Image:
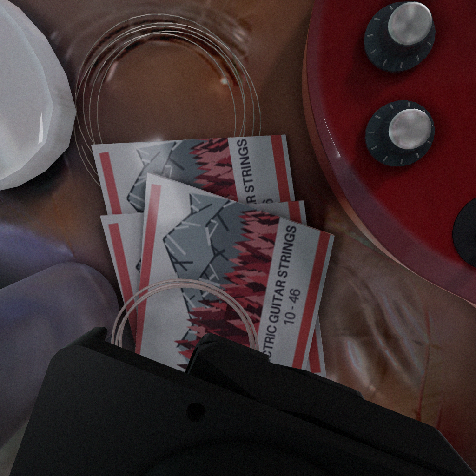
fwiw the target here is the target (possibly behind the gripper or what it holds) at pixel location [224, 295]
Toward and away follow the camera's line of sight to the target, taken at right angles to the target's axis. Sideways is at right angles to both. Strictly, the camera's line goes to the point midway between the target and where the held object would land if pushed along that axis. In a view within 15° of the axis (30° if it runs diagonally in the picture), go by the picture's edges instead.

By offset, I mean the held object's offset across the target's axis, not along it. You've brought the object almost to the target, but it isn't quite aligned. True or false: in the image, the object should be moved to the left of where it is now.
False

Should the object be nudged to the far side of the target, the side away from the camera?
No

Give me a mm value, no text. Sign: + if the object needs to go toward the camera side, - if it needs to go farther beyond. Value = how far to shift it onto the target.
24.2
